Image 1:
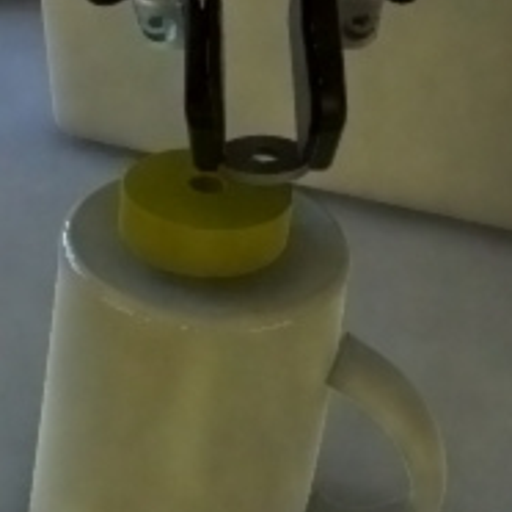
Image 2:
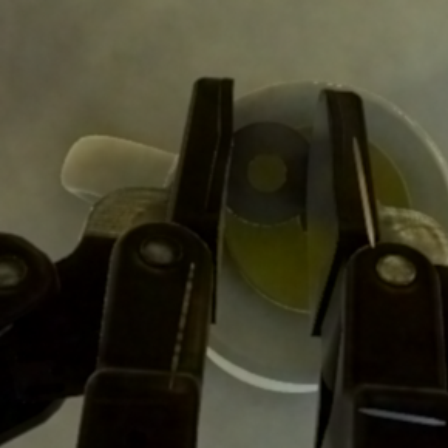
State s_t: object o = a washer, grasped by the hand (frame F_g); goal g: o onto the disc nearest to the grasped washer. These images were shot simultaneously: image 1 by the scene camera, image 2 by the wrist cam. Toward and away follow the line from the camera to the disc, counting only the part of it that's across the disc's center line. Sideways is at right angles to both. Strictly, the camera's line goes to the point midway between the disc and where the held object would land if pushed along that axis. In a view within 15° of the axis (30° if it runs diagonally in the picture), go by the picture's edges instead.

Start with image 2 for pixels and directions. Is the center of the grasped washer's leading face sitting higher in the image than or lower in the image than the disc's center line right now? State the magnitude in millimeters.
6.8 mm higher
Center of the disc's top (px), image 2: x=319, y=216
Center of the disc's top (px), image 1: x=207, y=183
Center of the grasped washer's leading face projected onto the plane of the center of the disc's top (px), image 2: x=266, y=182
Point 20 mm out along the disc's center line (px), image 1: x=214, y=91
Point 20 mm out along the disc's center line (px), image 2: x=325, y=200
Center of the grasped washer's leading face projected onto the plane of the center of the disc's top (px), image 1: x=258, y=201
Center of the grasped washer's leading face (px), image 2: x=266, y=174

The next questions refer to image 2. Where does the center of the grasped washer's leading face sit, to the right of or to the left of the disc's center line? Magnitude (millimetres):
9.8 mm left
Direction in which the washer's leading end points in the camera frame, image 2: [0.02, 0.21, 0.98]
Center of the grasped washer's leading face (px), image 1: x=262, y=163

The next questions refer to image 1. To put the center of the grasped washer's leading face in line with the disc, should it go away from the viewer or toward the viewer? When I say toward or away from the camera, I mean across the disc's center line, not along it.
Away

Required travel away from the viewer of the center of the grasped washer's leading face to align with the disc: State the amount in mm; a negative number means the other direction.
+5.4

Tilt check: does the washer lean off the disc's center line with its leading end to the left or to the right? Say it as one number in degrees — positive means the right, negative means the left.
+5

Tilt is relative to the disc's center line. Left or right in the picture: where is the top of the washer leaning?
Left
